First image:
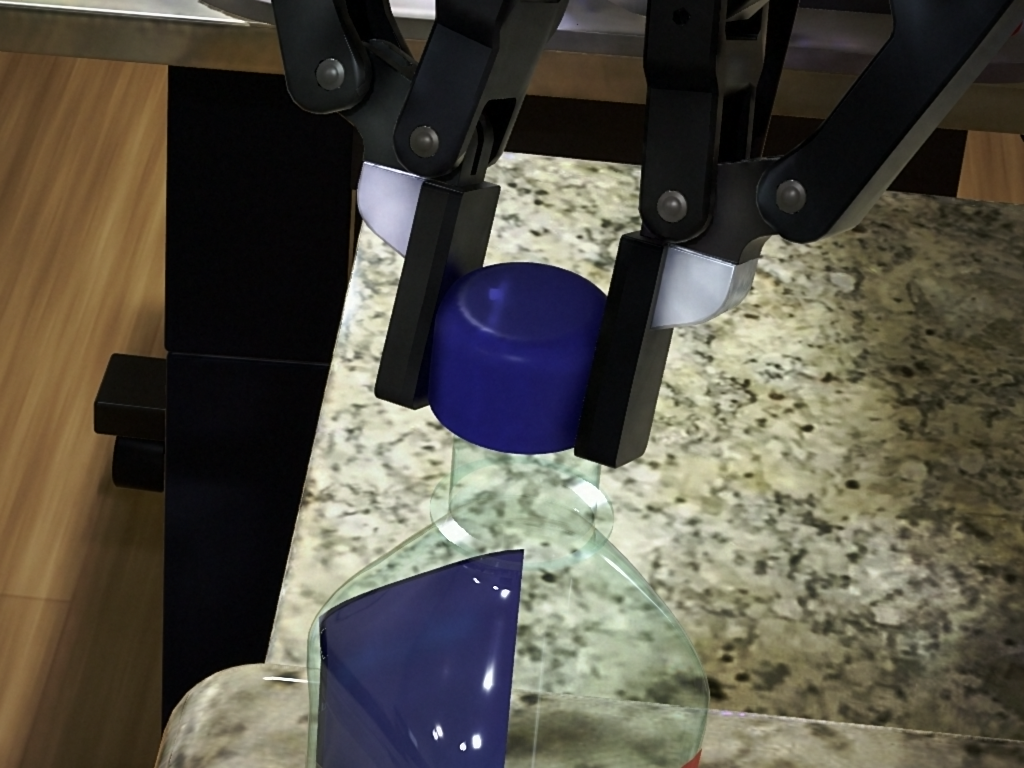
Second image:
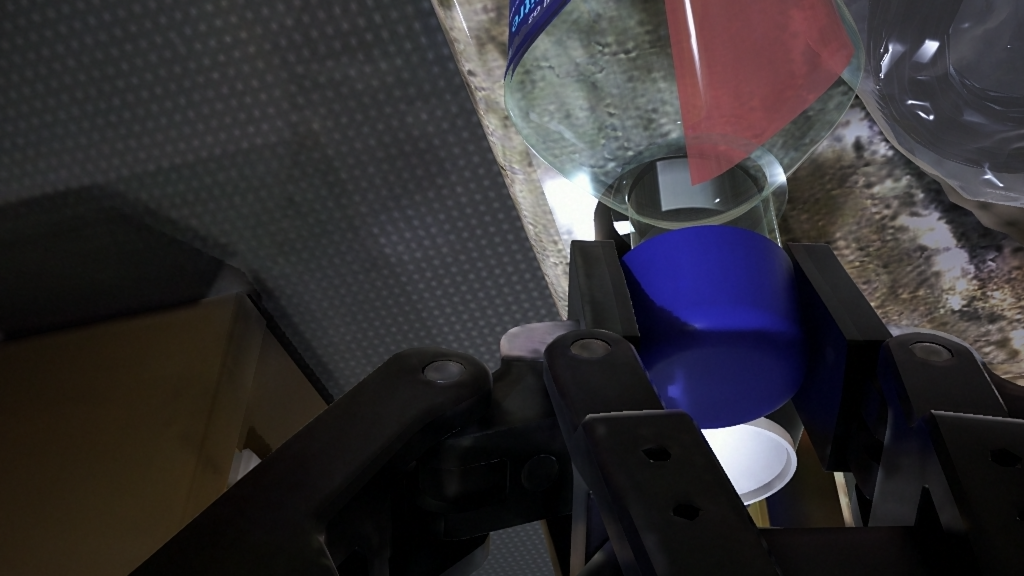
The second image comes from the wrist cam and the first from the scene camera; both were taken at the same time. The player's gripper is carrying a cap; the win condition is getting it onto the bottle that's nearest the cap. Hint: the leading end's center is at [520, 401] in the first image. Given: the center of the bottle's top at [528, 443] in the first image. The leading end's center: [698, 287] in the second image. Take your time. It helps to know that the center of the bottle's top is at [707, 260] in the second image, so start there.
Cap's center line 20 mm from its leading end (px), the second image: [713, 387]

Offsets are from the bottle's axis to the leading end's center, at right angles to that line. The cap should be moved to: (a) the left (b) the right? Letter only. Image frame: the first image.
b

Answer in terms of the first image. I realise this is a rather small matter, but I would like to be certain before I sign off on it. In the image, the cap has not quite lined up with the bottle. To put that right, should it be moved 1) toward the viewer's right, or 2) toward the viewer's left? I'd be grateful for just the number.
1
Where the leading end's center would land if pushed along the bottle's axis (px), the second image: [693, 255]
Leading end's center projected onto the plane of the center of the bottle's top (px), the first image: [517, 436]
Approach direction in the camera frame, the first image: [-0.07, 0.83, 0.56]
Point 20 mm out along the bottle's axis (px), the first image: [537, 344]

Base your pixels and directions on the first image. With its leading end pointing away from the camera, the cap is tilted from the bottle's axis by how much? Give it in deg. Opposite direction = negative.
1

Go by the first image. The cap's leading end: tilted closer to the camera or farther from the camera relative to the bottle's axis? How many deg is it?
Farther, 1°
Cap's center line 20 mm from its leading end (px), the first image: [529, 302]
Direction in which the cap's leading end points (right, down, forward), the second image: [0.00, -0.77, 0.64]

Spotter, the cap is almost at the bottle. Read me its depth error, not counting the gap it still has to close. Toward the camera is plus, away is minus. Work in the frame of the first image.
-2 mm

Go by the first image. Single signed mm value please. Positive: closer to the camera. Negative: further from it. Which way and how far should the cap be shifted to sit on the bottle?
2
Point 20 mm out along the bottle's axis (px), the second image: [721, 353]

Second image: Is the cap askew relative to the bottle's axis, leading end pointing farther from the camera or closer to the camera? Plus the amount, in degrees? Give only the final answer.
Closer, 1°

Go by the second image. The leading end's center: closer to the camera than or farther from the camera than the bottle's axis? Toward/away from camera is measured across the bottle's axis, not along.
Closer

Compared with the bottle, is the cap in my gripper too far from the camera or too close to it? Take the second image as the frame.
It's too close to the camera.
